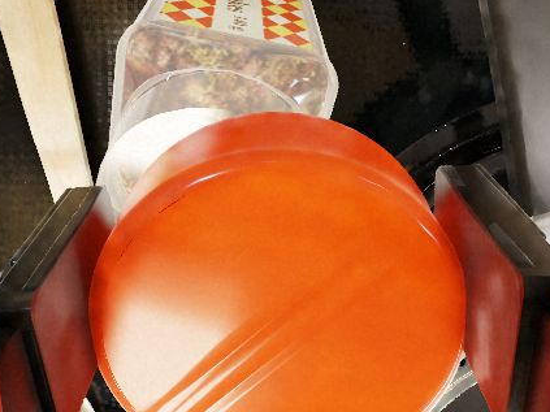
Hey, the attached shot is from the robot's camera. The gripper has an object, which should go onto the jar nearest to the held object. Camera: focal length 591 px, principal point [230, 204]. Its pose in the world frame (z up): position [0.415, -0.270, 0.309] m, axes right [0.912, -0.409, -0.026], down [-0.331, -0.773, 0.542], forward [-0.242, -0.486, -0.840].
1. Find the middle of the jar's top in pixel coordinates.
[206, 212]
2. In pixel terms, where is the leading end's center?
[272, 268]
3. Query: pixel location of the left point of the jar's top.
[93, 208]
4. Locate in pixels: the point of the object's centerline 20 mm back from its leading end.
[274, 331]
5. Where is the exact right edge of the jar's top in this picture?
[319, 215]
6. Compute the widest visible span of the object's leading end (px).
321 px
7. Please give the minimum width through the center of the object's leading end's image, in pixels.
284 px
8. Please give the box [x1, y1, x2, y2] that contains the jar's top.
[94, 108, 320, 297]
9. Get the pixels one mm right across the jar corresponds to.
4.4
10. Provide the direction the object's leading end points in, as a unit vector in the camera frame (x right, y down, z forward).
[0.05, -0.36, 0.93]
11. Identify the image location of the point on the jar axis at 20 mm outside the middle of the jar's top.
[200, 268]
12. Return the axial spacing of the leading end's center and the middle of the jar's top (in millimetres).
28 mm
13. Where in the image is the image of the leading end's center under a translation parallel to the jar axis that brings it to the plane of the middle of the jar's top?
[268, 187]
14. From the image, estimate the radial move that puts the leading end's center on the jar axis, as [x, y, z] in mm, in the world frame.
[-15.2, -0.5, 0.0]
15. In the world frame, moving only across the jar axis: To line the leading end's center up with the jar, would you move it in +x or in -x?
-x
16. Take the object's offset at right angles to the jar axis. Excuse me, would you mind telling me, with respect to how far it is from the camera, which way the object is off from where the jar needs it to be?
Too near the camera
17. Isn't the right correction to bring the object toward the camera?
No
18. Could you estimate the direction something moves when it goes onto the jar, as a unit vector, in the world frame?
[0.00, 0.00, -1.00]
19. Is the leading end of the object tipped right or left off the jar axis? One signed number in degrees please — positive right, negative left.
2
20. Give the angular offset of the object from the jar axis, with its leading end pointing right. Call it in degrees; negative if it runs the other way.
2
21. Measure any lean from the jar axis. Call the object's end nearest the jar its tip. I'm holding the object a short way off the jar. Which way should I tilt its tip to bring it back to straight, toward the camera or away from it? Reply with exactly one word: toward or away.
toward
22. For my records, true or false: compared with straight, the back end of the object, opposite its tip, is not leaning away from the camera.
True
